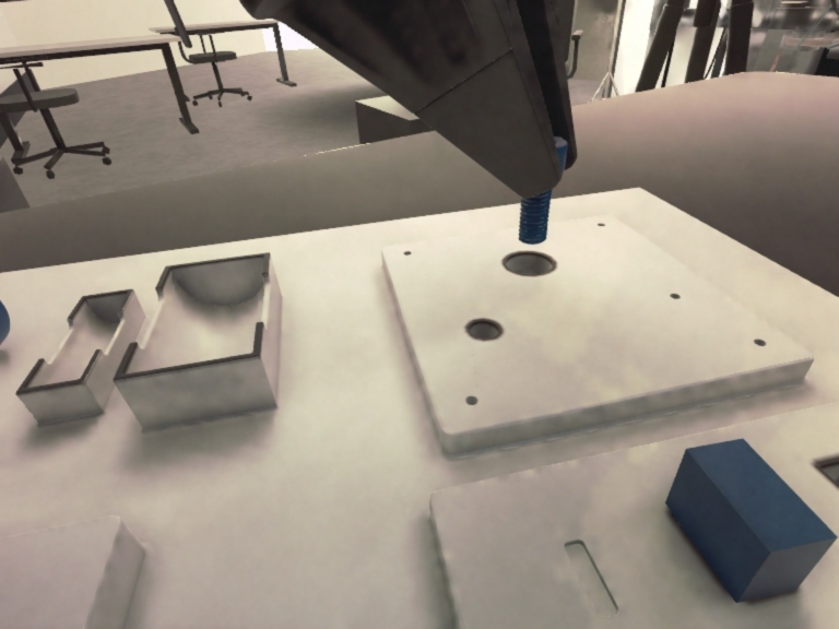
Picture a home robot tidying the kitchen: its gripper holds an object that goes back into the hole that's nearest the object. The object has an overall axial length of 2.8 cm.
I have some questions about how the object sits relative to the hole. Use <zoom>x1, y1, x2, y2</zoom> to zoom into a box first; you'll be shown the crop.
<zoom>370, 190, 620, 440</zoom>
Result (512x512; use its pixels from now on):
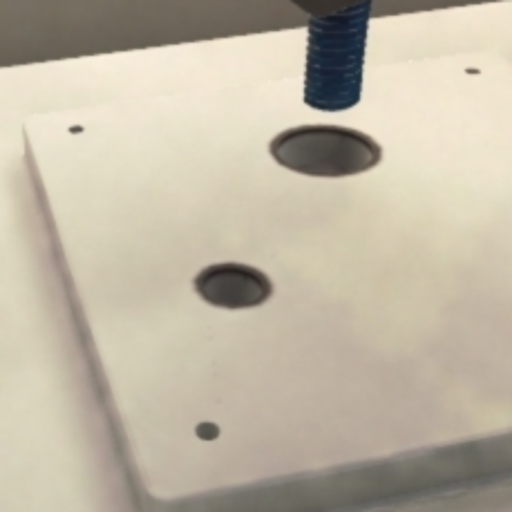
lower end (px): [331, 100]
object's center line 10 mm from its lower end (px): [338, 34]
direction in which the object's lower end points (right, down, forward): [0.04, 0.82, 0.58]
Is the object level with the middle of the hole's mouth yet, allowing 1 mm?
no
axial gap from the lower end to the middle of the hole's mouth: 30.1 mm
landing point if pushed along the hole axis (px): [316, 271]
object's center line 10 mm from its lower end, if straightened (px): [337, 34]
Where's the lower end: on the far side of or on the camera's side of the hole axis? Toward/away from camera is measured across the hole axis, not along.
far side
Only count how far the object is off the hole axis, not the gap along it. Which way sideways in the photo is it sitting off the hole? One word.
right
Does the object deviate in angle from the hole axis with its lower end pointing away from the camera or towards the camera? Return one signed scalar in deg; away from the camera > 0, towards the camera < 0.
0.8
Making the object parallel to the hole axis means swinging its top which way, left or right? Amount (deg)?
left, 1.0°
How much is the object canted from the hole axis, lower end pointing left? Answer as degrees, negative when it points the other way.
1.0
